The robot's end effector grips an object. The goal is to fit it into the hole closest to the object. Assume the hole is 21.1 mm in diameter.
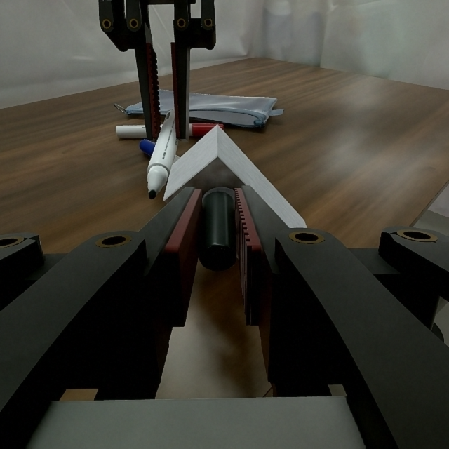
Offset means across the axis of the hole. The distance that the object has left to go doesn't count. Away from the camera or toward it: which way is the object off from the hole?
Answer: toward
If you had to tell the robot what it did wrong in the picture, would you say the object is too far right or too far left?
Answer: I'd say it's too far left.
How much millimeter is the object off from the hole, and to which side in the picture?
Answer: 1 mm to the left
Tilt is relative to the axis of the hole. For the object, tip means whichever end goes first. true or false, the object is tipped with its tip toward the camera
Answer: false
